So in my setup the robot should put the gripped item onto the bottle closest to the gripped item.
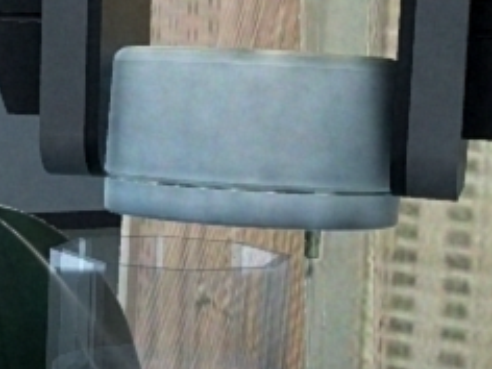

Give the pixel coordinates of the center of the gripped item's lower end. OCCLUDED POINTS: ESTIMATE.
(249, 216)
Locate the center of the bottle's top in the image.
(172, 251)
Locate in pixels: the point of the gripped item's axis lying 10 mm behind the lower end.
(254, 124)
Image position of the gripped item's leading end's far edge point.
(246, 206)
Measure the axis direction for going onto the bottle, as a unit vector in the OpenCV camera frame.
[-0.04, 1.00, 0.05]
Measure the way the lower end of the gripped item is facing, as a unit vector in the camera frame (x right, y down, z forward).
[-0.05, 1.00, 0.00]
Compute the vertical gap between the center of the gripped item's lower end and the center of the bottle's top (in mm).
4.2
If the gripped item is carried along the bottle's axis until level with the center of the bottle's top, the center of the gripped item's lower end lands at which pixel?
(248, 255)
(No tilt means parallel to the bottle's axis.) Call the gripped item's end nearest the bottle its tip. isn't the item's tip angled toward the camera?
yes
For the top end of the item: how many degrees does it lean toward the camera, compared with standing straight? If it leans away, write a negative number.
-3°
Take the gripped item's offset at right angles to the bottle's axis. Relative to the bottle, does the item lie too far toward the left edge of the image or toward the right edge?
It lies too far toward the right edge.
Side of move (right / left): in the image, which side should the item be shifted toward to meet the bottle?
Left
